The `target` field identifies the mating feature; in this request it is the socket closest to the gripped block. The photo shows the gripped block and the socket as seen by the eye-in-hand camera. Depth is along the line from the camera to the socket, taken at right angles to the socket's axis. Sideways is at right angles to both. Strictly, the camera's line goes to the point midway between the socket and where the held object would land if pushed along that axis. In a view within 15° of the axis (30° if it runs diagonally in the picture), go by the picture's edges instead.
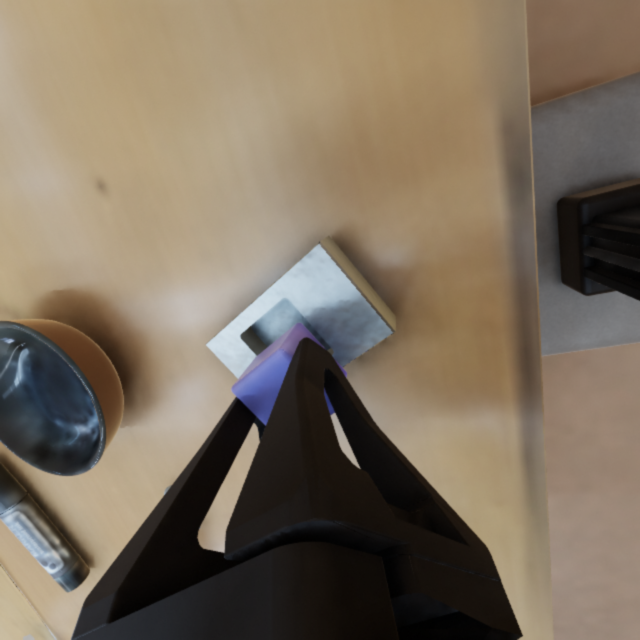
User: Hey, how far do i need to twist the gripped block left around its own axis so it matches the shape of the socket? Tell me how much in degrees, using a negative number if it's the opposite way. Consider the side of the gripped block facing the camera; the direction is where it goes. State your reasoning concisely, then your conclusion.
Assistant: Across its leading end, its midline runs from (276, 339) to (324, 390)
Matched to the socket, that would run from (276, 339) to (323, 390)
So it's rolled about 1° left
So: -1

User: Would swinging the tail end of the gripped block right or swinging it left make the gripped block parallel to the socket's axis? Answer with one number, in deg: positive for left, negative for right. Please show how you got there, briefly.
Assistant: Leading end at (300, 365)
10 mm back along its center line: (294, 377)
If it were straight, that would be at (294, 377)
The difference has a component of 0.4 px right
At about 2.52 px/mm, that's 0.4 / 2.52 = 0.2 mm
Its tail end leans asin(0.2 / 10) = 1° that way, so its leading end points left
So: 1

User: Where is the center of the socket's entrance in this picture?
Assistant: (285, 344)

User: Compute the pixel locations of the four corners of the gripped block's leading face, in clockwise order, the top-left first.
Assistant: (254, 357), (300, 319), (349, 372), (301, 406)

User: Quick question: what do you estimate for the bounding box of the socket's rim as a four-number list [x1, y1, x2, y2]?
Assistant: [238, 295, 335, 387]

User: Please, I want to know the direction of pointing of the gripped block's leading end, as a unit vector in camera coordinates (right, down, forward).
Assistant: [0.19, -0.35, 0.92]

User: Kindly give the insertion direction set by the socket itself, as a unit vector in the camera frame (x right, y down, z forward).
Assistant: [0.20, -0.35, 0.91]

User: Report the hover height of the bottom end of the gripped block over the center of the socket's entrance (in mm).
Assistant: 3.7

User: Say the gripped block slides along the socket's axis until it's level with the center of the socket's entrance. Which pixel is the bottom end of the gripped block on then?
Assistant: (302, 361)
